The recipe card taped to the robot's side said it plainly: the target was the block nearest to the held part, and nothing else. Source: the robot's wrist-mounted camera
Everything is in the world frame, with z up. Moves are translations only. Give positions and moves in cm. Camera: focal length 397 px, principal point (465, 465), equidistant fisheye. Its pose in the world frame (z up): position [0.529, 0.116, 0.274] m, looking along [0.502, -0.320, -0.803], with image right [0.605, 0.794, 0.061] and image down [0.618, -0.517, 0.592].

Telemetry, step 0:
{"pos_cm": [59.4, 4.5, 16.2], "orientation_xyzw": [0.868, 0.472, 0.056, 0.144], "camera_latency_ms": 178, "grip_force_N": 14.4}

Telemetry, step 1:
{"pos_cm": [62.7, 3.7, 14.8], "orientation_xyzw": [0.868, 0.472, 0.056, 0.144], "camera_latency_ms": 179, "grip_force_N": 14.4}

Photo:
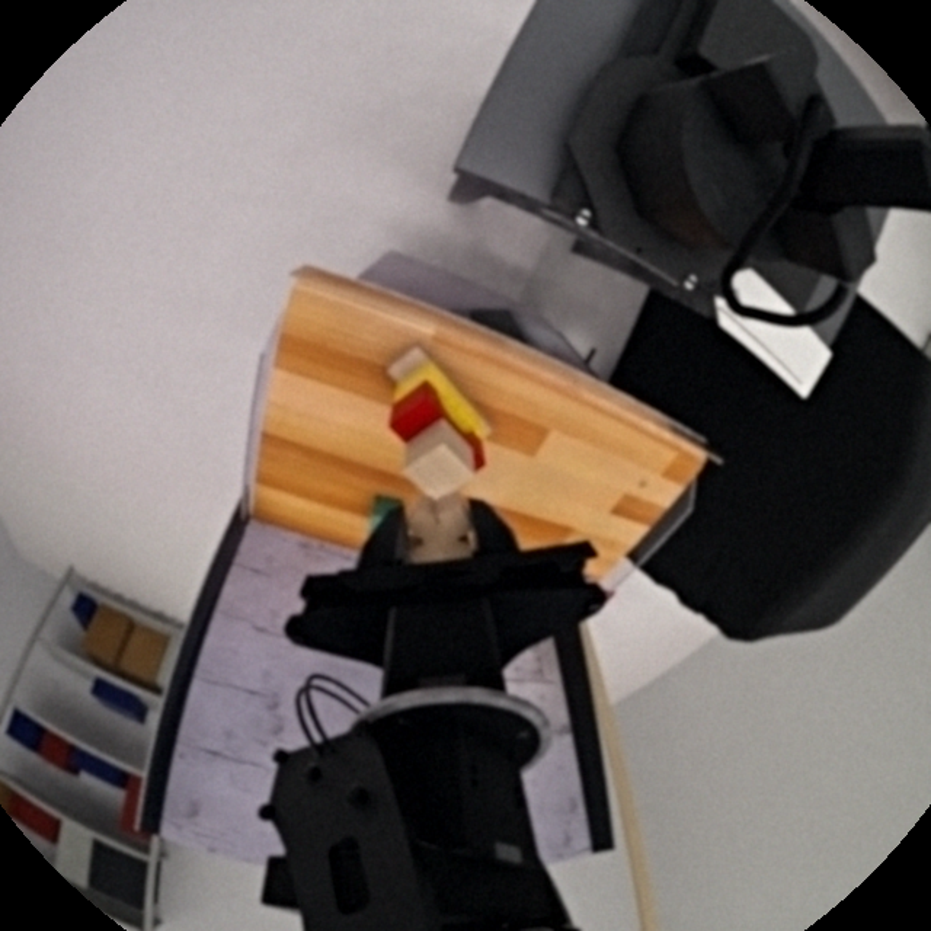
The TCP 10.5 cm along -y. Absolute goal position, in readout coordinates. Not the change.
[62.7, -6.8, 14.8]
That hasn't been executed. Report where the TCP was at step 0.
[59.4, 4.5, 16.2]
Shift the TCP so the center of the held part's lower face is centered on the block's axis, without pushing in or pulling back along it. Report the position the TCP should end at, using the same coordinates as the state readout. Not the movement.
[62.7, 3.7, 14.8]
